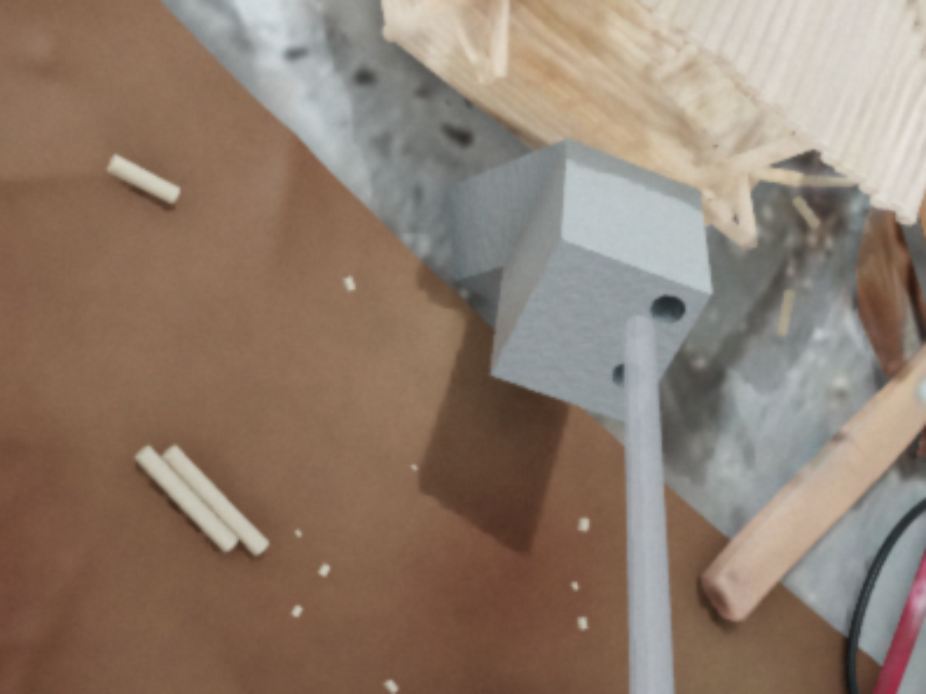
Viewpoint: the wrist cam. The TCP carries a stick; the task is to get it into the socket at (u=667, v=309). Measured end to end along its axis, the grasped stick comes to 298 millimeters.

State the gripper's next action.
Shift the stick 6.6 mm right and 3.3 mm toward the camera. Then slide it straight in.
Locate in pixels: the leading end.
[638, 327]
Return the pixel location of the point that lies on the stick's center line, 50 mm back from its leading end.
[644, 481]
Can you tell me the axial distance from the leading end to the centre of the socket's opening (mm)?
1.7 mm
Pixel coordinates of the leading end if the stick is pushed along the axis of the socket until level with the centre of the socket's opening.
[638, 323]
